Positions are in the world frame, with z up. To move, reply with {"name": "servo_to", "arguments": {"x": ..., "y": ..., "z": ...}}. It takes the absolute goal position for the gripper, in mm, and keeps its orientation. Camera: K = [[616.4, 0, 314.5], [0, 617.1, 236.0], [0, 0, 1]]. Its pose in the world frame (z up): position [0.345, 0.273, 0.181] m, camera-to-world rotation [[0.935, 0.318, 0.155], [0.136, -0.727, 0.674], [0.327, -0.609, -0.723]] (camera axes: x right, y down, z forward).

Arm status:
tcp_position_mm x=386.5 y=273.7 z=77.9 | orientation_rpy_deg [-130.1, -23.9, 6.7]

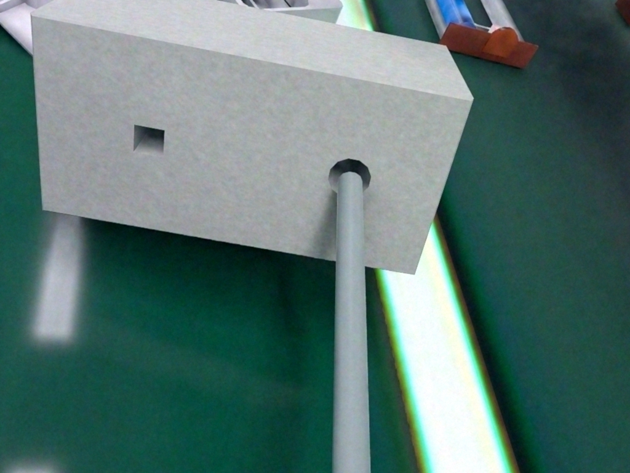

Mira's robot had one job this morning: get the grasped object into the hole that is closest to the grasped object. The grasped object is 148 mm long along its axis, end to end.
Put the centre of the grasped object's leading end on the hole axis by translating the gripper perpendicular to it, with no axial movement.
{"name": "servo_to", "arguments": {"x": 386.4, "y": 273.7, "z": 77.9}}
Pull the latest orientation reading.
[-130.1, -23.9, 6.7]
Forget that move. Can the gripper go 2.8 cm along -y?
{"name": "servo_to", "arguments": {"x": 386.5, "y": 245.7, "z": 77.9}}
